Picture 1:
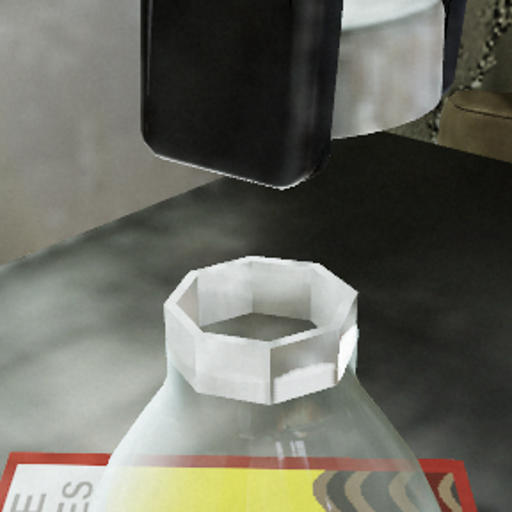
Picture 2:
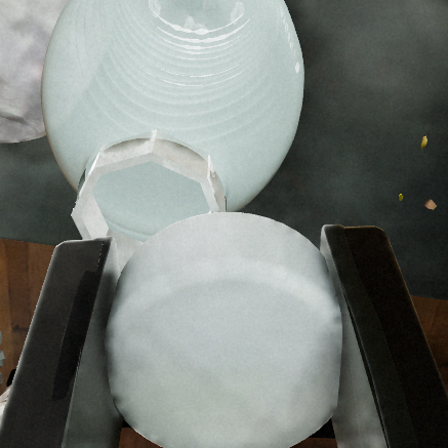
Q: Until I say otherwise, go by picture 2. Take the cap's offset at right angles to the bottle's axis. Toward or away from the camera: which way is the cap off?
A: Toward the camera

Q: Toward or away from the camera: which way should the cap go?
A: Away from the camera

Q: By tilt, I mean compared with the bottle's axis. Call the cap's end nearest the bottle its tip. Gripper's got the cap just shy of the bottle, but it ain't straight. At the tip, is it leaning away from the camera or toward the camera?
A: Away

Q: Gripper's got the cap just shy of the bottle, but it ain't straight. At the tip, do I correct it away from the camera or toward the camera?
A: Toward

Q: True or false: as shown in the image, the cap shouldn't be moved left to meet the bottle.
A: False
